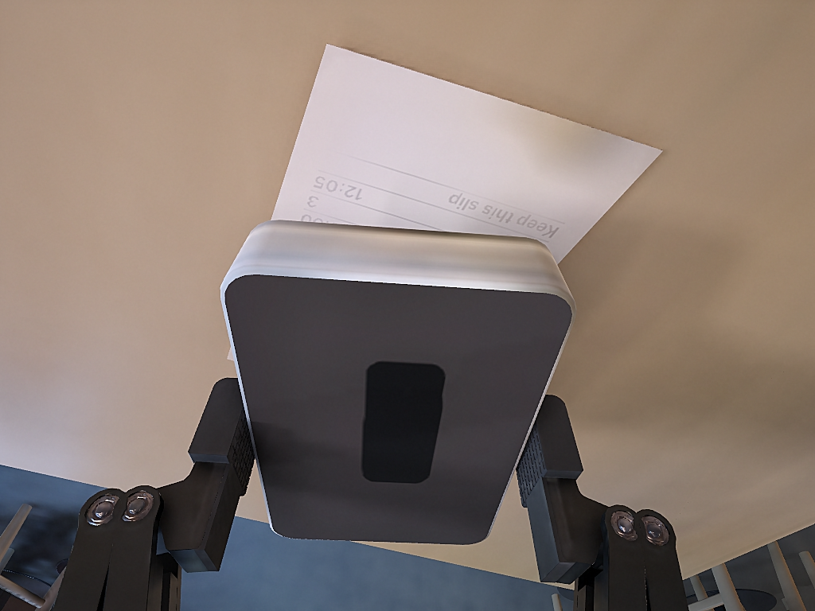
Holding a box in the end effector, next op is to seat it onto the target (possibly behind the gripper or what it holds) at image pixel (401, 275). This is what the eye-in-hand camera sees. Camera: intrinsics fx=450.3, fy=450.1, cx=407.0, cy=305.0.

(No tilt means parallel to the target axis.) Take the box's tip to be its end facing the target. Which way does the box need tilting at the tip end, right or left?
Right

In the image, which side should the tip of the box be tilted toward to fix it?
Right

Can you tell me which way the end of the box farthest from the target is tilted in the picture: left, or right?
Right

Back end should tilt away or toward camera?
away

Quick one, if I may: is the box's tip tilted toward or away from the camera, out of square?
Away

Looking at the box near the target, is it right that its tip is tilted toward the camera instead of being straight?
No

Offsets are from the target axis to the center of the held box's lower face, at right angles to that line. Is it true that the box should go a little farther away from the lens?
No

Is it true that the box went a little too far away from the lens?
Yes

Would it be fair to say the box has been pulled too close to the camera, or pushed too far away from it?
pushed
